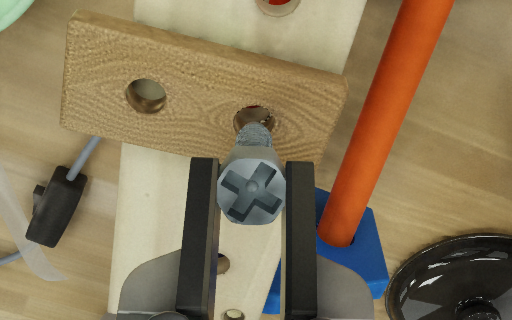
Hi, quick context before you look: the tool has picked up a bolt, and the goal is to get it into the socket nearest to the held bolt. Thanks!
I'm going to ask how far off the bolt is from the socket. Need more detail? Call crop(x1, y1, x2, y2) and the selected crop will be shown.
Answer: crop(170, 60, 350, 240)
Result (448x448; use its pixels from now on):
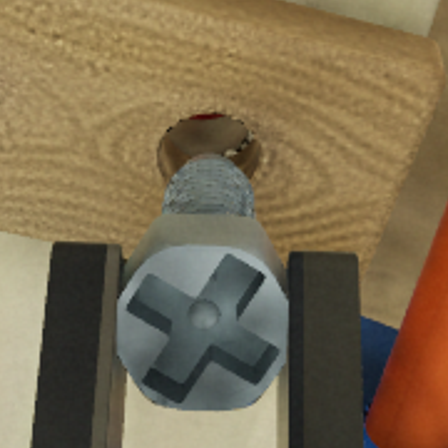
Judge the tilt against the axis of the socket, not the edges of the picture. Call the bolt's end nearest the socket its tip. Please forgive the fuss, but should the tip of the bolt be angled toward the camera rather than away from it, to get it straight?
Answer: Yes
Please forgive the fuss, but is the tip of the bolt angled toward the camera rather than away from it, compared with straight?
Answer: No
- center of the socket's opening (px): [209, 157]
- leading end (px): [209, 183]
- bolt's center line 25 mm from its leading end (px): [207, 242]
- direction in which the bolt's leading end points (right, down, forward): [0.01, -0.31, 0.95]
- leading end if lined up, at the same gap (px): [209, 185]
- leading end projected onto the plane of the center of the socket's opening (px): [210, 155]
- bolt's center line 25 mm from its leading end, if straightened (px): [207, 303]
